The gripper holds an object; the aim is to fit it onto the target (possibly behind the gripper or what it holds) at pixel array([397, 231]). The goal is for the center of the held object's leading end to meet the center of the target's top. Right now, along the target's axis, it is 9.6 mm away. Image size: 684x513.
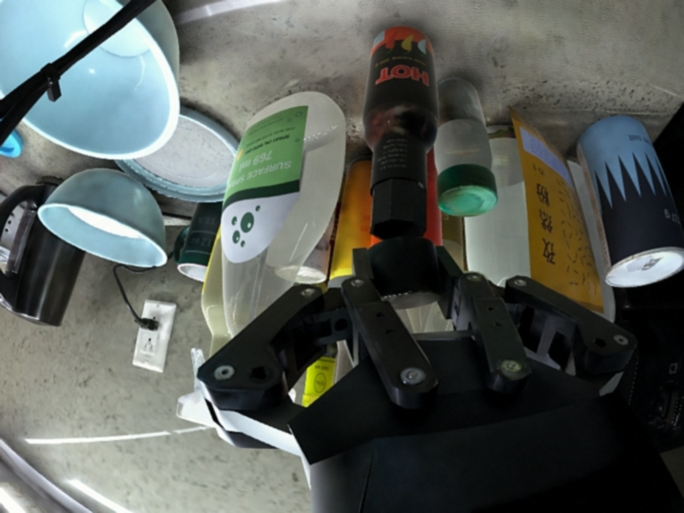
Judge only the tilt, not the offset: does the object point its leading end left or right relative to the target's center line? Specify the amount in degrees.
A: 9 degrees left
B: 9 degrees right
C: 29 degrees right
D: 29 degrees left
A
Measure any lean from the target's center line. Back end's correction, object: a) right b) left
b
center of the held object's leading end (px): (400, 250)
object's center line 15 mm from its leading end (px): (404, 280)
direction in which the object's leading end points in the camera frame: [-0.05, -0.93, 0.36]
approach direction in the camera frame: [0.10, -0.93, 0.36]
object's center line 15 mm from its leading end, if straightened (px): (399, 280)
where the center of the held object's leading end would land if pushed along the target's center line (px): (401, 233)
